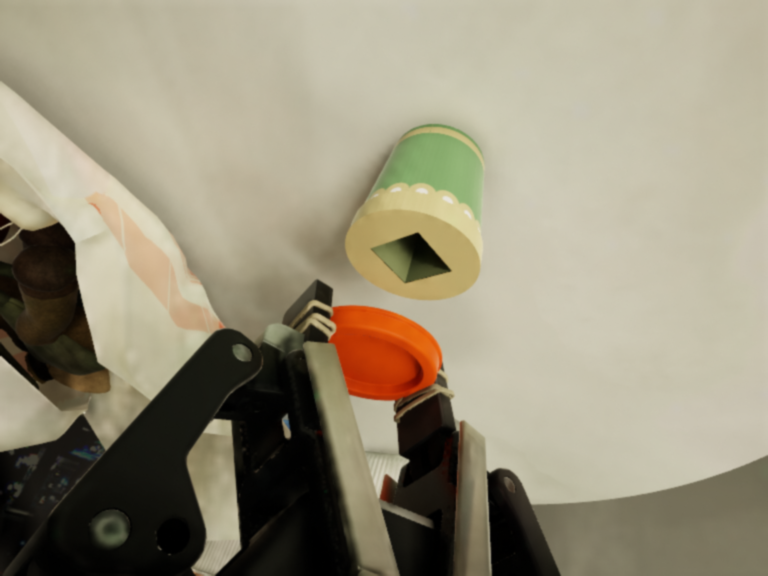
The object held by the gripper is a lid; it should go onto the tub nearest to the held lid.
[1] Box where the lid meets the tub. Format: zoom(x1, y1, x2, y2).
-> zoom(200, 160, 520, 480)
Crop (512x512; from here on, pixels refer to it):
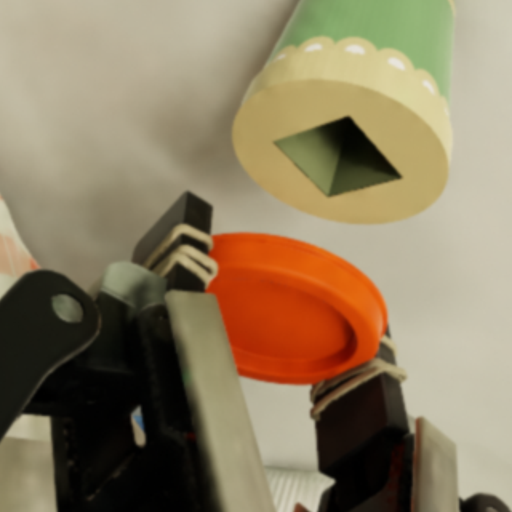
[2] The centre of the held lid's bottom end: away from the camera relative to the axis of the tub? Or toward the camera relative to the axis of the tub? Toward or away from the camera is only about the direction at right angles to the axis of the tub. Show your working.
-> Leading end at (273, 303), tub at (337, 159)
Gap along the axis ≈ 22.4 mm
Pushed straight on, it lands at (297, 223)
Its miss has a component of 72.4 px away from the camera
Scale that way ≈ 2.54 px/mm
Offset = 72.4 / 2.54 = 28.5 mm
Answer: Away
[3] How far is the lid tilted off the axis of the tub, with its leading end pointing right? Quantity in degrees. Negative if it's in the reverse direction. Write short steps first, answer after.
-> Leading end at (273, 303)
10 mm back along its center line: (264, 342)
If it were straight, that would be at (261, 343)
The difference has a component of 2.9 px right
At about 4.59 px/mm, that's 2.9 / 4.59 = 0.6 mm
Its tail end leans asin(0.6 / 10) = 3° that way, so its leading end points left
Answer: -3
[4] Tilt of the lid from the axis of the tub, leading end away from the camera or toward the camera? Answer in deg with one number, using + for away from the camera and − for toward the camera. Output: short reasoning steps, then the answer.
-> If it were straight, the lid would be seen about 64° from end-on
It's seen about 58° from end-on
Its tail end leans 64 - 58 = 6° toward the camera, so its leading end points away from the camera
Answer: +6
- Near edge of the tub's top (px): (361, 85)
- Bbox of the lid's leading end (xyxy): [161, 231, 387, 361]
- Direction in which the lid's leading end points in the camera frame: [0.17, -0.76, 0.63]
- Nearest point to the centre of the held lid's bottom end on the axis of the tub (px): (312, 247)
